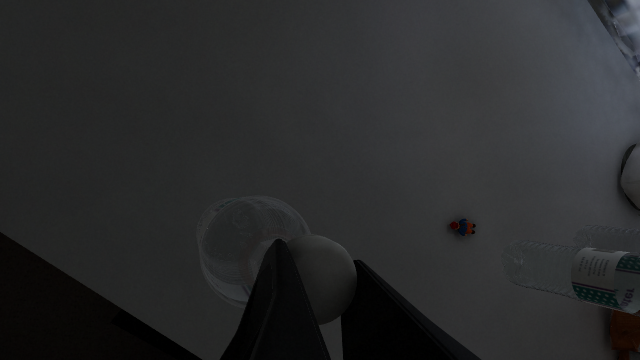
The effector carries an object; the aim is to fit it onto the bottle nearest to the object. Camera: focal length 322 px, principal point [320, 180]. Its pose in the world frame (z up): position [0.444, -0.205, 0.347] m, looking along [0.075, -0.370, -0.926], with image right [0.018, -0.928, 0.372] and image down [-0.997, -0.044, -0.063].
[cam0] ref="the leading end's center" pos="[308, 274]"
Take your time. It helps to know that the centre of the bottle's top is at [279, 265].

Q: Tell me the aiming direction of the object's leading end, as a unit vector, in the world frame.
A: [0.01, -0.03, -1.00]
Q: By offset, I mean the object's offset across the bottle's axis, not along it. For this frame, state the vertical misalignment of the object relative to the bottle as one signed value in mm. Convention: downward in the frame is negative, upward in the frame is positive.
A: +2.8 mm
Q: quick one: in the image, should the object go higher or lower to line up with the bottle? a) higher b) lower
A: b
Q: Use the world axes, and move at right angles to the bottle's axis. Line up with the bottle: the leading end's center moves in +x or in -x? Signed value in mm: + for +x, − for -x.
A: -2.9
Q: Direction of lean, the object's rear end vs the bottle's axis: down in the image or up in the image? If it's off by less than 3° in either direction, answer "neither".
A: neither
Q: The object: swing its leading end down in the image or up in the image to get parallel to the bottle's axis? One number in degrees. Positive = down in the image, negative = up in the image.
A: 1
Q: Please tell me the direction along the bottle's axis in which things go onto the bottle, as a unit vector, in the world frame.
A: [0.00, 0.00, -1.00]
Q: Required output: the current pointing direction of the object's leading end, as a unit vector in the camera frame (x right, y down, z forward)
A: [-0.34, 0.05, 0.94]
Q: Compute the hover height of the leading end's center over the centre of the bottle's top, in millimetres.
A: 33.1
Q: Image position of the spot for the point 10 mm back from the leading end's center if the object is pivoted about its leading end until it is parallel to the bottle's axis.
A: [318, 281]
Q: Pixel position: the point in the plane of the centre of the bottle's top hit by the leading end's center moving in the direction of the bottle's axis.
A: [283, 259]
